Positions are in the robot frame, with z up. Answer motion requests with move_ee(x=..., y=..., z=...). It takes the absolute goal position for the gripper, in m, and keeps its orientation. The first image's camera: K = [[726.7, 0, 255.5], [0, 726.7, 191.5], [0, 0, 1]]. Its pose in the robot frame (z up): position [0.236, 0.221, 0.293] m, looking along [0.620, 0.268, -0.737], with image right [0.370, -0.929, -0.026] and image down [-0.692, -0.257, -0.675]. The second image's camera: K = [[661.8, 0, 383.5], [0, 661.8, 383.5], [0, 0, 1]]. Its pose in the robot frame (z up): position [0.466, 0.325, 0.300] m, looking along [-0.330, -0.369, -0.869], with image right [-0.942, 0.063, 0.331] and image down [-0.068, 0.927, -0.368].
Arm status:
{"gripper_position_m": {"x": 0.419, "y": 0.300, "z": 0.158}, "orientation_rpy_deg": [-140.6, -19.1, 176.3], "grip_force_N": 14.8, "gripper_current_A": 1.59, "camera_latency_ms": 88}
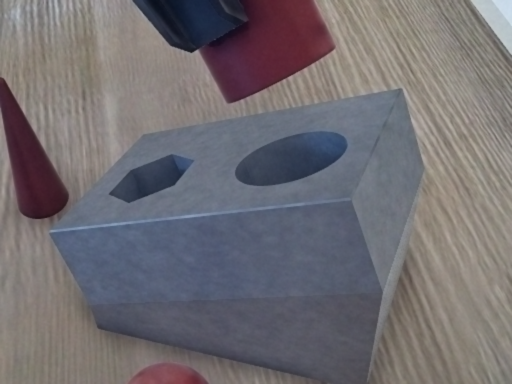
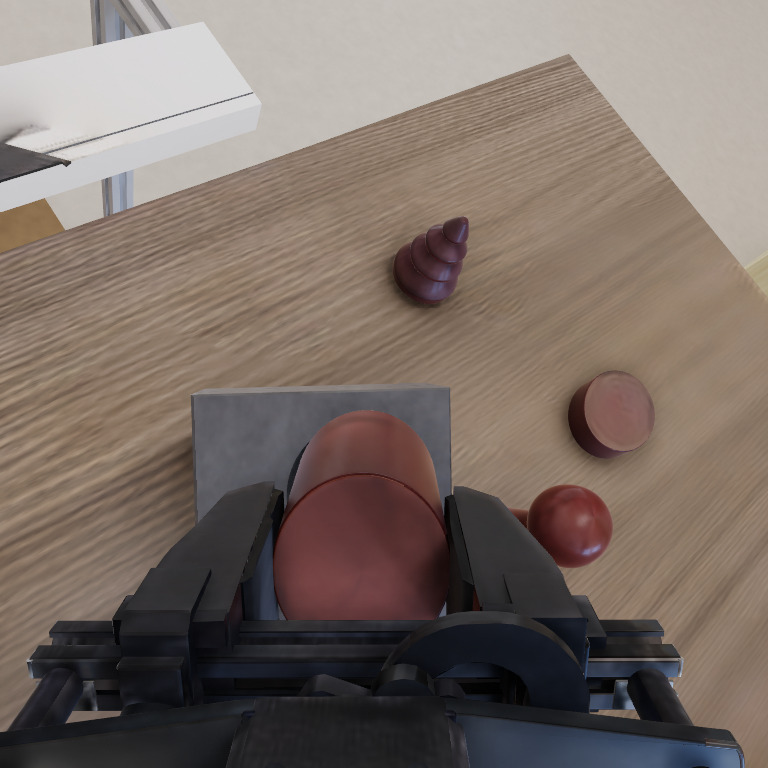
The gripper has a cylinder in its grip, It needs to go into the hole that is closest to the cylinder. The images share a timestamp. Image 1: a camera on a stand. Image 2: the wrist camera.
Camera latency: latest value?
88 ms
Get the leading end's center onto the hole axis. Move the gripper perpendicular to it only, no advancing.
move_ee(x=0.420, y=0.308, z=0.154)
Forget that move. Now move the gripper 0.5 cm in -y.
move_ee(x=0.419, y=0.295, z=0.158)
